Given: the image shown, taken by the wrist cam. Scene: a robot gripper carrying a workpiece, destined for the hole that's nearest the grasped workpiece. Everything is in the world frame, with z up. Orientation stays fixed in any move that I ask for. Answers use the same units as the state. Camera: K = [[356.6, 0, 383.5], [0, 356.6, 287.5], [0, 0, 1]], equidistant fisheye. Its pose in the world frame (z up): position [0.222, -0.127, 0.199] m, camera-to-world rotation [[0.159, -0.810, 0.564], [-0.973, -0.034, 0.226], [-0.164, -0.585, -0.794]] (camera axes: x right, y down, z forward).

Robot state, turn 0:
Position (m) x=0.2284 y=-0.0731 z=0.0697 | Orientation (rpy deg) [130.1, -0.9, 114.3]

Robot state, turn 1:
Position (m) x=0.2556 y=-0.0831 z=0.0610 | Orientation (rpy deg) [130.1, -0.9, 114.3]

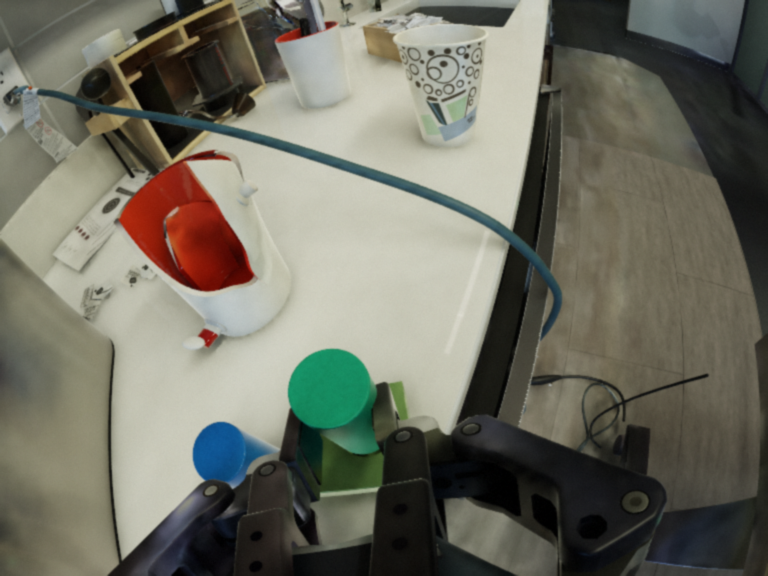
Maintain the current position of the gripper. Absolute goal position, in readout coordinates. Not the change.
x=0.2556 y=-0.0831 z=0.0610

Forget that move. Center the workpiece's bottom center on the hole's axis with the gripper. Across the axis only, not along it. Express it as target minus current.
x=0.0003 y=0.0000 z=0.0000

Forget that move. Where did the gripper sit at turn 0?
x=0.2284 y=-0.0731 z=0.0697
